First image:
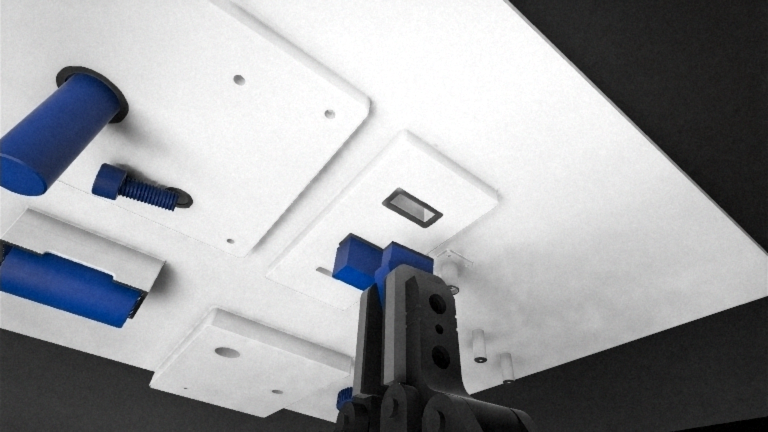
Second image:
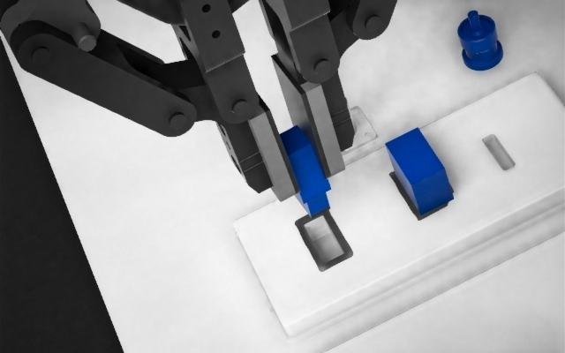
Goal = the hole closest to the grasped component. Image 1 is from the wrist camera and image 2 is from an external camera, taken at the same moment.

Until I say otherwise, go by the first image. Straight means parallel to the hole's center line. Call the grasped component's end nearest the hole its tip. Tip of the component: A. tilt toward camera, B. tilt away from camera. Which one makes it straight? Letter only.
B
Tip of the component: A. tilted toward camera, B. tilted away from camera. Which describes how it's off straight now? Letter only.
A
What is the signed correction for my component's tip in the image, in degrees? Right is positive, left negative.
-3°
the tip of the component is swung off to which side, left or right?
right
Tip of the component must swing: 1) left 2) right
1
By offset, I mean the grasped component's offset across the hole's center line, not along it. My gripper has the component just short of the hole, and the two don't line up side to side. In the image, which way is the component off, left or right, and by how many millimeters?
Left, 1.1 mm
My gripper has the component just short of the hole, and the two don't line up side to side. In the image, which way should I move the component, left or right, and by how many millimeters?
Right, 1.1 mm
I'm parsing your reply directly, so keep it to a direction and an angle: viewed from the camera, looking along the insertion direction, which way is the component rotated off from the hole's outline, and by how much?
counterclockwise 6°
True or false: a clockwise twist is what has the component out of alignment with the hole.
False
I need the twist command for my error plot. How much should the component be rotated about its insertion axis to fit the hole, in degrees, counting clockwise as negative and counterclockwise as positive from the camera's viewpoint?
-6°
